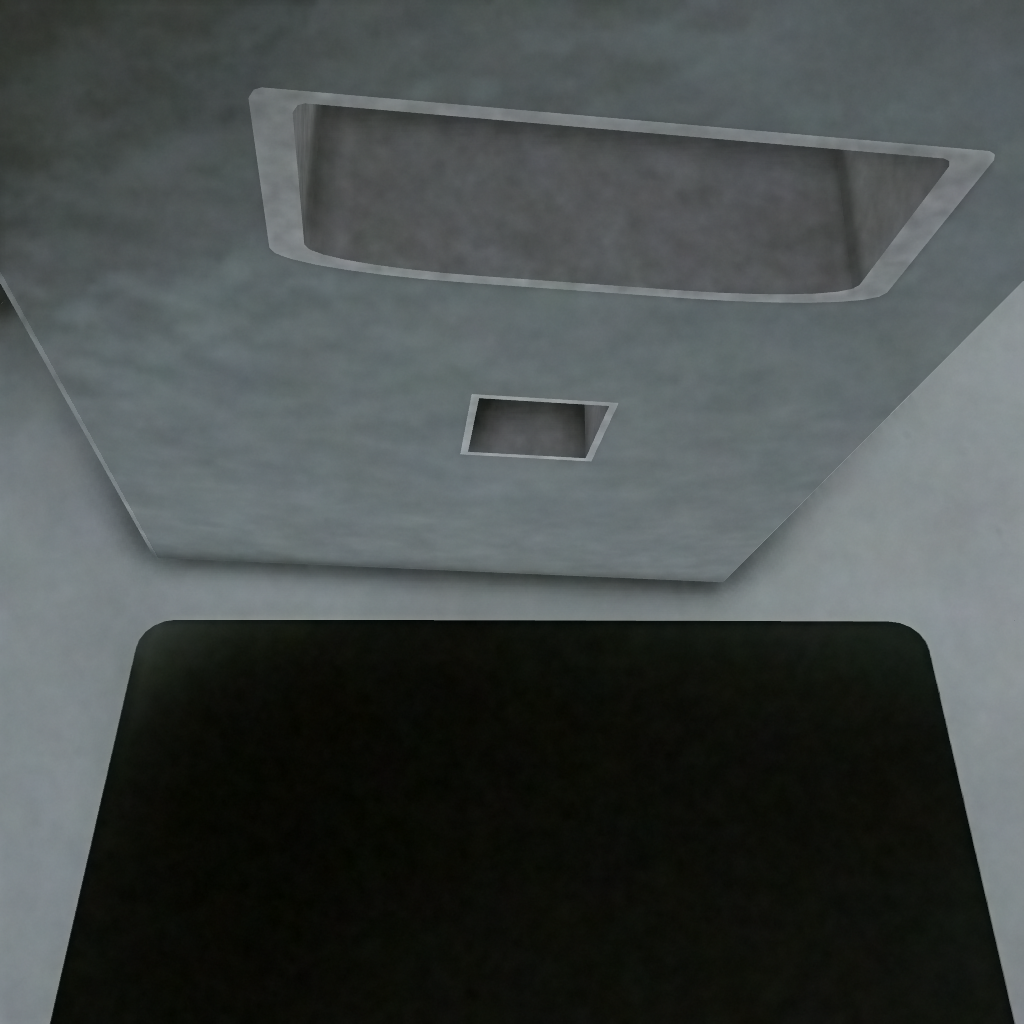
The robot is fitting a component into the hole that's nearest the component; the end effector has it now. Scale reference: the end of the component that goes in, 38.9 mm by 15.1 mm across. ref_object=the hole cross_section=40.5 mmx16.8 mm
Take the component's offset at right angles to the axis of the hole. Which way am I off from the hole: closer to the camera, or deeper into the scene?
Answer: Closer to the camera.

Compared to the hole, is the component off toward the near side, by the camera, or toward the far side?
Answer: Toward the near side, 2.8 mm.

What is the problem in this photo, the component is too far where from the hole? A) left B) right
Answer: A

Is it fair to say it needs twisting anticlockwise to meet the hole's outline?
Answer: No

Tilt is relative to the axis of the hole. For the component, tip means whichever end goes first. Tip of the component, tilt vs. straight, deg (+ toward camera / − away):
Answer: -13°
